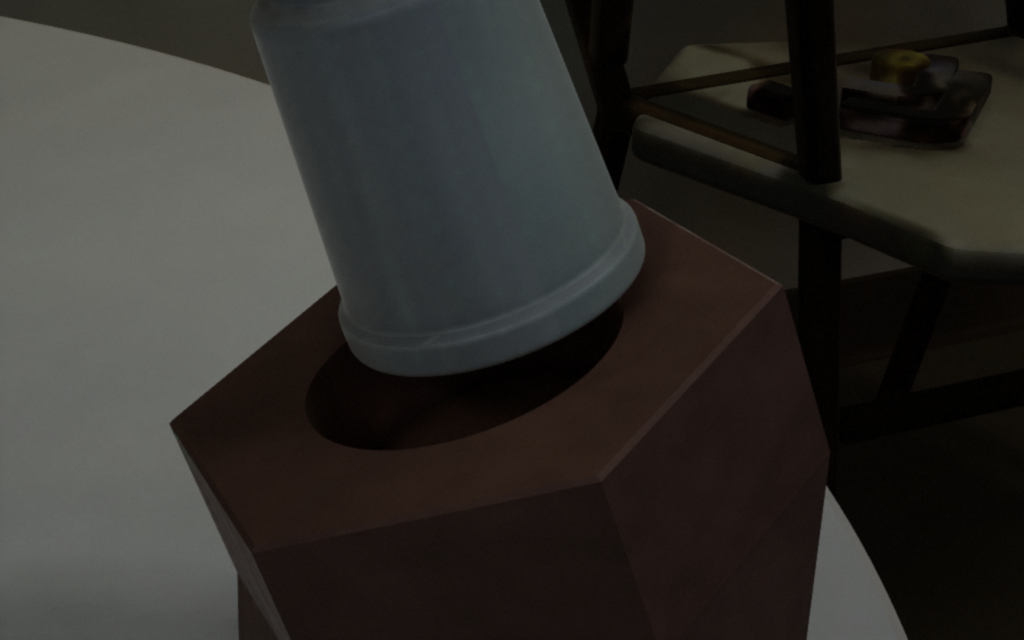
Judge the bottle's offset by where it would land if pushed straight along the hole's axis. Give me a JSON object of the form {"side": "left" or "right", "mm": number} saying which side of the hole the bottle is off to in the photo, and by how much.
{"side": "right", "mm": 7.7}
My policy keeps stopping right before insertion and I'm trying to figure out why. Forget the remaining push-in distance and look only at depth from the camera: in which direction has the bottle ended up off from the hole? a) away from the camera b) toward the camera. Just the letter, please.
a
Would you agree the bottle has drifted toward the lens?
No
